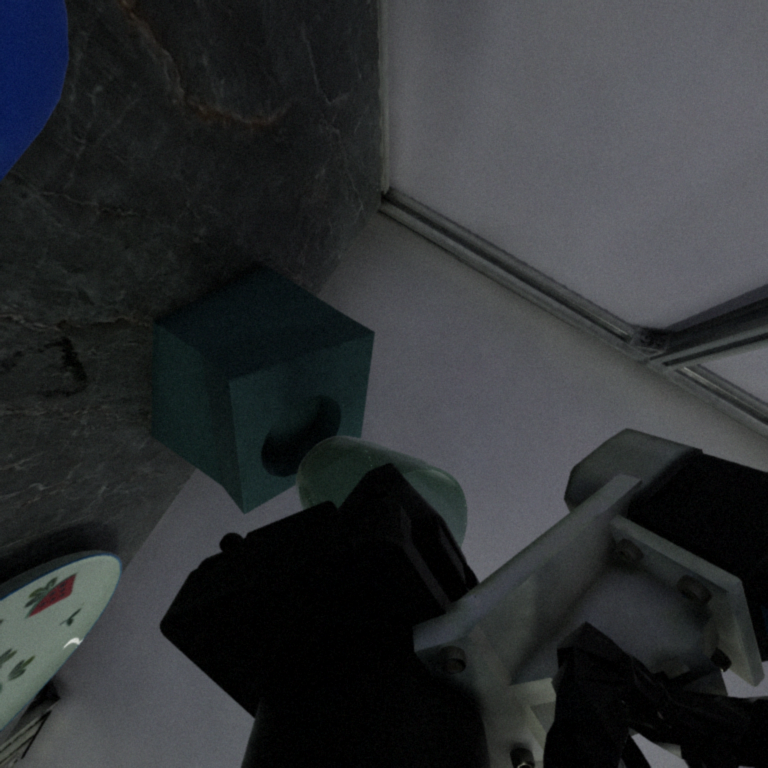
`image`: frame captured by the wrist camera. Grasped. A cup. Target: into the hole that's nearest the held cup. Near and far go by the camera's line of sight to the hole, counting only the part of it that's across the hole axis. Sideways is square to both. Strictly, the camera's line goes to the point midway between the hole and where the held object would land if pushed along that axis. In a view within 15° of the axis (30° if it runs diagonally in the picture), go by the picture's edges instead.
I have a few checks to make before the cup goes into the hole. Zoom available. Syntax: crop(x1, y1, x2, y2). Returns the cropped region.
crop(190, 390, 370, 570)
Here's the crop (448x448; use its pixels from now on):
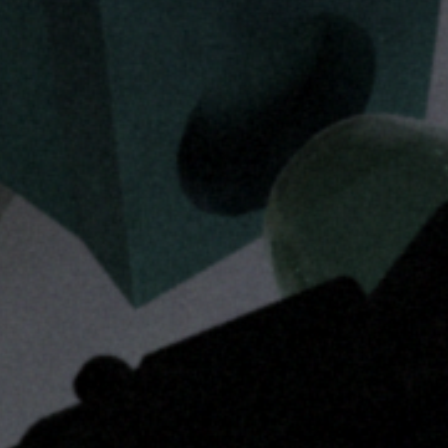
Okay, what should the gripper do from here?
Swing the cup's back end 26 degrees away from the camera, pivoting on its leading end. Shift the cup 4.7 mm up in the image and 16.1 mm towards the camera. Then push it straight in.
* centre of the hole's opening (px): (284, 117)
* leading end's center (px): (360, 210)
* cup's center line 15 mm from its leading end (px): (383, 231)
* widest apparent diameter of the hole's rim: 246 px
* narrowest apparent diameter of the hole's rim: 142 px
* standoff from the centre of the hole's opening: 31.2 mm
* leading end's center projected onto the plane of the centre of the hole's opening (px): (296, 149)
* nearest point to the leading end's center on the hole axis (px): (351, 178)
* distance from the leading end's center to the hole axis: 16.8 mm
